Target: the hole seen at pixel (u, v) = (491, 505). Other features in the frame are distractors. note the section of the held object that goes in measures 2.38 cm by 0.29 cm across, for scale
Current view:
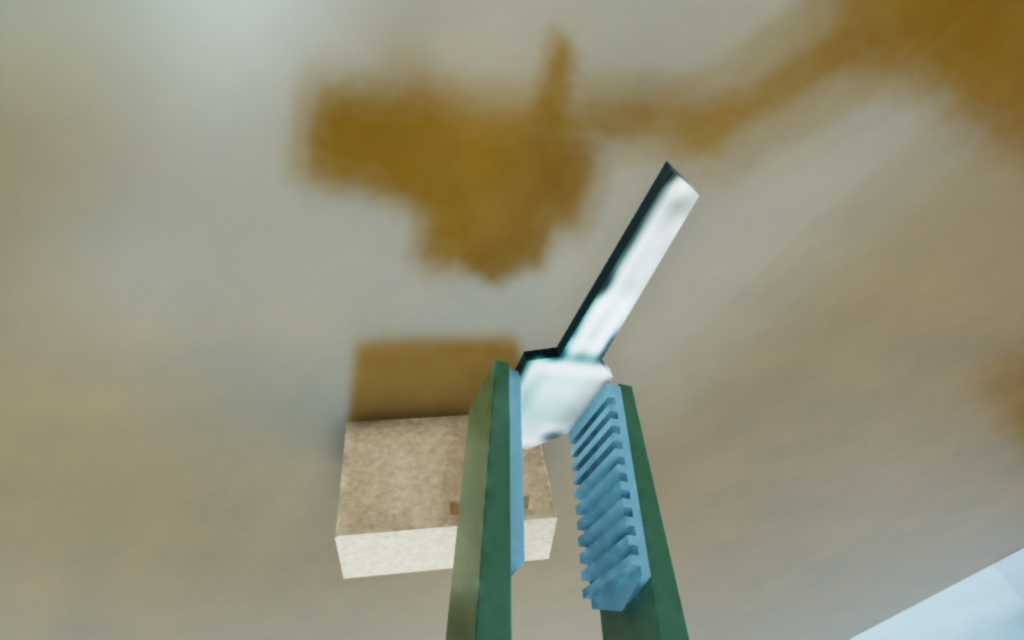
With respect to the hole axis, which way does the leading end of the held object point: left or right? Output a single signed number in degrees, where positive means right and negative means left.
-14.2
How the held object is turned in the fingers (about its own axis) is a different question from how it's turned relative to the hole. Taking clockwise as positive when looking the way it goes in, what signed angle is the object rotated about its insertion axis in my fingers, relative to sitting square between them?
-8.1°
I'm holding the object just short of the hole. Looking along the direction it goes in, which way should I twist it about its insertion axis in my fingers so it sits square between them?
Clockwise
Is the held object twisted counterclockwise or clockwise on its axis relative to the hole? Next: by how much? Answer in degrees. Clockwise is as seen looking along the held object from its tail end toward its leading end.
Counterclockwise, 3.1°
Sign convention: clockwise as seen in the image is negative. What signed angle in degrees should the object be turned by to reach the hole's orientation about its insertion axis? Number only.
-3.1
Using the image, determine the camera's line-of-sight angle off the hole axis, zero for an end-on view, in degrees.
33.9°
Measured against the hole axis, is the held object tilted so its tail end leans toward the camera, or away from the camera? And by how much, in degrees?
Toward, 4.4°
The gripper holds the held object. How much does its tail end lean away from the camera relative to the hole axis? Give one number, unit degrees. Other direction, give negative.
-4.4
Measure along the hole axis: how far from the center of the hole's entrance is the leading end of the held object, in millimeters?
30.6 mm
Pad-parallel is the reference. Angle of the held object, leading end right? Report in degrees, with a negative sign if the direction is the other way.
0.4
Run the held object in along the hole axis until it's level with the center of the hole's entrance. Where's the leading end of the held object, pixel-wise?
(512, 507)
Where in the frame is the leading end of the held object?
(520, 444)
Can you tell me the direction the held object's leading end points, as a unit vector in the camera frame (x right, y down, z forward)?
[-0.31, 0.68, 0.66]
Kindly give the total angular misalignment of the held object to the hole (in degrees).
14.9°
